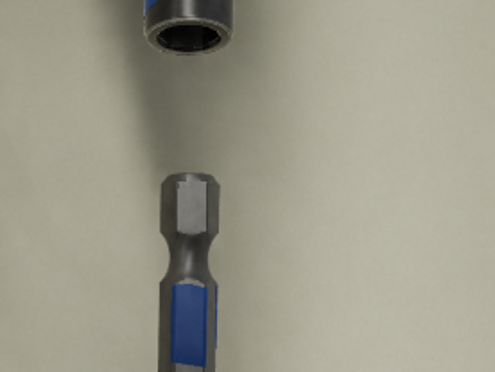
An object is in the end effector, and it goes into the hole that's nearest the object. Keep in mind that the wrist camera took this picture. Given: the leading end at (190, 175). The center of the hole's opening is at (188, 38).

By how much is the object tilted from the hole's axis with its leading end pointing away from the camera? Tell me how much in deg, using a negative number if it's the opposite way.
-8
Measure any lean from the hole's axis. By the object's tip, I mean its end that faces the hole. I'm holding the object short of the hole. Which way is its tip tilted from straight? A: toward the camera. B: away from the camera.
A
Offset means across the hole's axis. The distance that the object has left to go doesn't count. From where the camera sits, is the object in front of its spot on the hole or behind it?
behind
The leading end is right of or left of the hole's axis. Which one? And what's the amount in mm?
0.4 mm right
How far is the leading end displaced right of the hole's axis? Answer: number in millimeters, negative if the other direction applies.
0.4
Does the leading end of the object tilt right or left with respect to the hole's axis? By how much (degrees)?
0 degrees
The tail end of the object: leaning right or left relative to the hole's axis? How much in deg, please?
0 degrees
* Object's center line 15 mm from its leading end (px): (187, 302)
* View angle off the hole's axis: 68 degrees
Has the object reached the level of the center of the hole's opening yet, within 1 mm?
No
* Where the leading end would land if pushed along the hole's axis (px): (192, 48)
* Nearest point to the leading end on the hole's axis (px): (186, 169)
